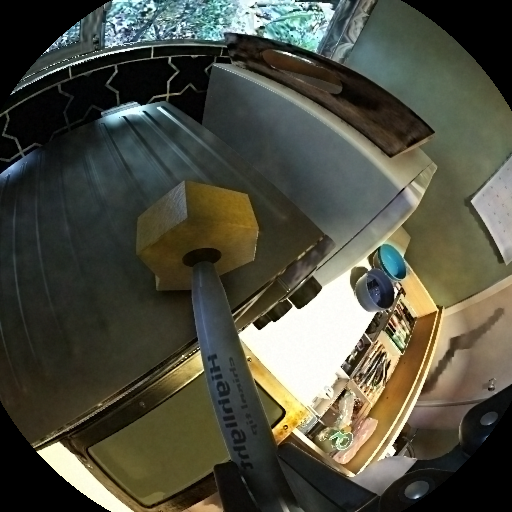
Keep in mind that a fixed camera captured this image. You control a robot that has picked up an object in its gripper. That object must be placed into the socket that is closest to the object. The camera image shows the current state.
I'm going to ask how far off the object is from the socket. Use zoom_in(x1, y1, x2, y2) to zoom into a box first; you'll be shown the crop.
zoom_in(90, 170, 270, 350)
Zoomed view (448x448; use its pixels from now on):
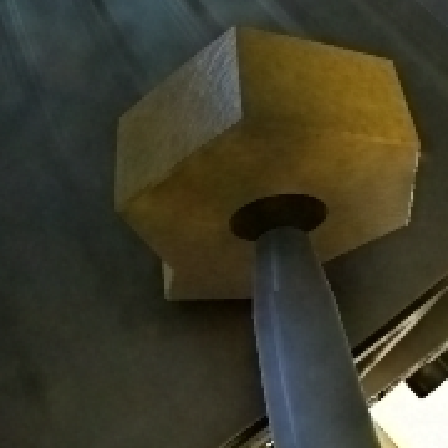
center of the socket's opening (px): [278, 219]
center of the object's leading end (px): [281, 244]
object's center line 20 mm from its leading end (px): [305, 357]
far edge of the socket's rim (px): [282, 240]
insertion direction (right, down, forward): [-0.27, -0.87, 0.41]
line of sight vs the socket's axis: 63°
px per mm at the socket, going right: 6.2
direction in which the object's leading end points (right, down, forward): [-0.30, -0.75, 0.59]
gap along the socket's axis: 3.2 mm
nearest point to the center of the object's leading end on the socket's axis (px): [281, 237]
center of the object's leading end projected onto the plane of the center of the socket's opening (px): [278, 226]
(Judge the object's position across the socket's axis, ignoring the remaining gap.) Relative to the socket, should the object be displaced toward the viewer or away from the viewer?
Toward the viewer
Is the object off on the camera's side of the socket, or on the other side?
the other side
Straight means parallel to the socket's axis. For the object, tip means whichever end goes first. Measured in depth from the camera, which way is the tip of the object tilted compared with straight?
Away from the camera
